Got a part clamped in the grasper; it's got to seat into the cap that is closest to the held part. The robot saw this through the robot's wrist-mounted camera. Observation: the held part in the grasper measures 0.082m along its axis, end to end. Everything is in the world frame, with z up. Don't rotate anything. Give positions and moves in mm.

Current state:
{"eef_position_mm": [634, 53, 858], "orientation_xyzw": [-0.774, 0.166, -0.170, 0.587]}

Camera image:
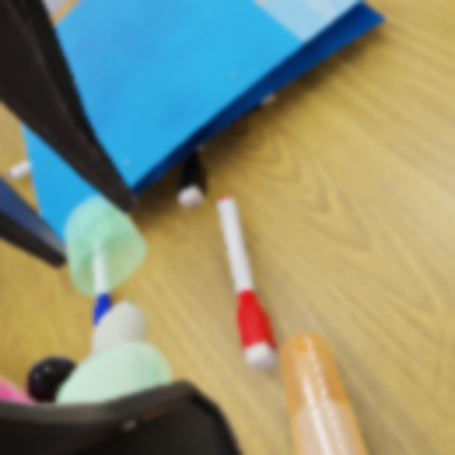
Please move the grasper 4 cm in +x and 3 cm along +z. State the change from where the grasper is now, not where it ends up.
[40, 0, 30]
